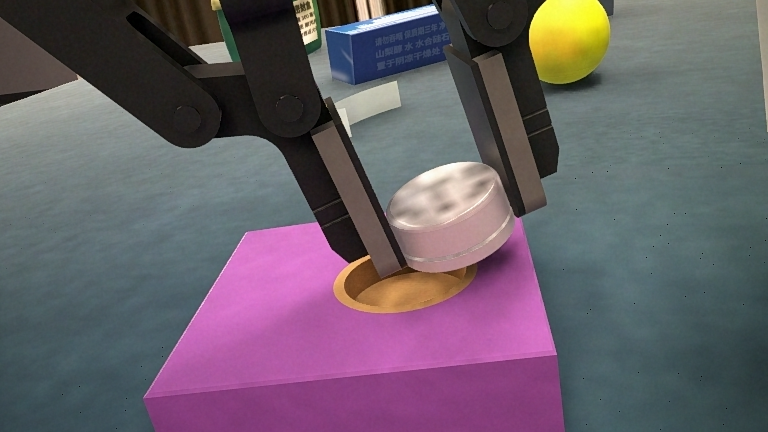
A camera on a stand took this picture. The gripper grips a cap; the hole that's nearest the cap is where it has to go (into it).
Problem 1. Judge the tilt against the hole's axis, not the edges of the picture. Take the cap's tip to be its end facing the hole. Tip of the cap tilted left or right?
Right
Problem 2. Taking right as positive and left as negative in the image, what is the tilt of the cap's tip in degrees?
11°
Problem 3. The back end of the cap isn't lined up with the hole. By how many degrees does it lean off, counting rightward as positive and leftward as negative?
-11°
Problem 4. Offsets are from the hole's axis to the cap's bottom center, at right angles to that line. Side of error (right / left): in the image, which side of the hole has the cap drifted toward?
Right
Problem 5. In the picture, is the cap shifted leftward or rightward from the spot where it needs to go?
It's shifted rightward.
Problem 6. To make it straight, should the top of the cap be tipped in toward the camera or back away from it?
It should be tipped 7 degrees back away from the camera.
